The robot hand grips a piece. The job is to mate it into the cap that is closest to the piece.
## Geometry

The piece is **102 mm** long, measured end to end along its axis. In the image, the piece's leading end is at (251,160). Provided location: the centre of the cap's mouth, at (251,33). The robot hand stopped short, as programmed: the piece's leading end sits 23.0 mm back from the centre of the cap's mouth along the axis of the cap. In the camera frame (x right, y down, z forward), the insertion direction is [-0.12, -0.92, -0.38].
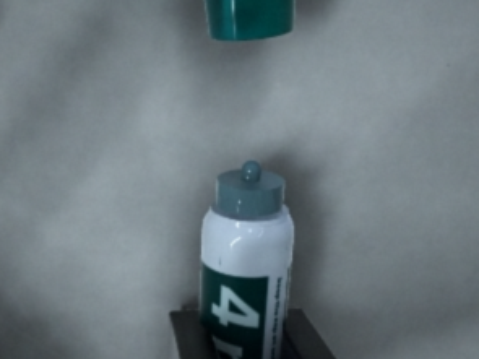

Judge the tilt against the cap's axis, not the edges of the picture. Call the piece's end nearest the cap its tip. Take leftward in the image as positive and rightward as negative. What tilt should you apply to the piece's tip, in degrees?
6°
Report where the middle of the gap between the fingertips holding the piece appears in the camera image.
(233,351)
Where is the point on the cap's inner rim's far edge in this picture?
(250,27)
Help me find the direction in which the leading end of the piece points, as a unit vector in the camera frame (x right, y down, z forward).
[-0.01, -0.92, -0.39]
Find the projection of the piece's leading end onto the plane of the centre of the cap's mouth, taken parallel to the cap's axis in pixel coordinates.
(246,35)
